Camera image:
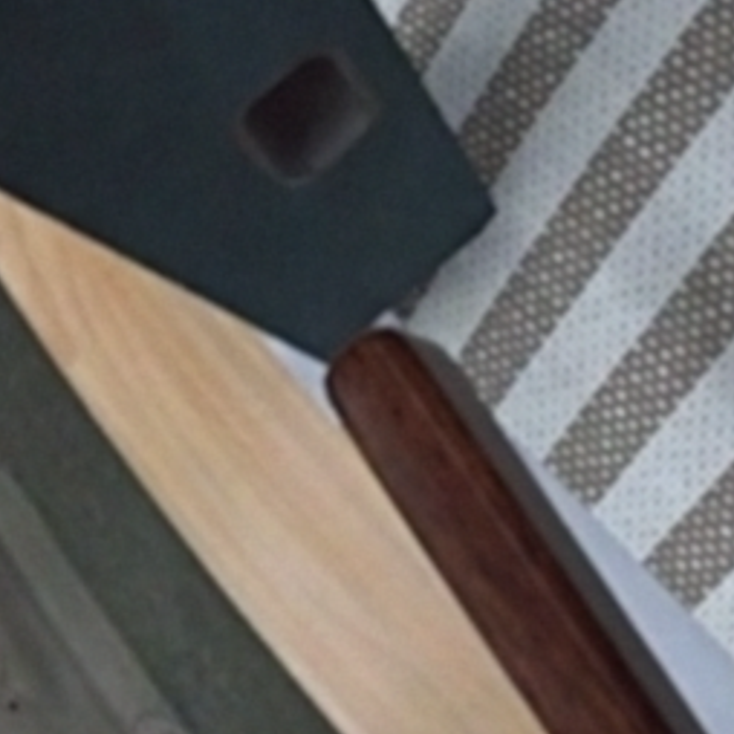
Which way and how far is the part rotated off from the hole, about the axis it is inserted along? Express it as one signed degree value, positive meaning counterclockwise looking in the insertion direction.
+9°
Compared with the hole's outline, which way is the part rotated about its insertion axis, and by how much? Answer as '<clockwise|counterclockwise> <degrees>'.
counterclockwise 9
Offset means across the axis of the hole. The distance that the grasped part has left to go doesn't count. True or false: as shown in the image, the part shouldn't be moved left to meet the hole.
True
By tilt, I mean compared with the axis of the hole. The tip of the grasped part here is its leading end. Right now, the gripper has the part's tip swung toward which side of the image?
Right
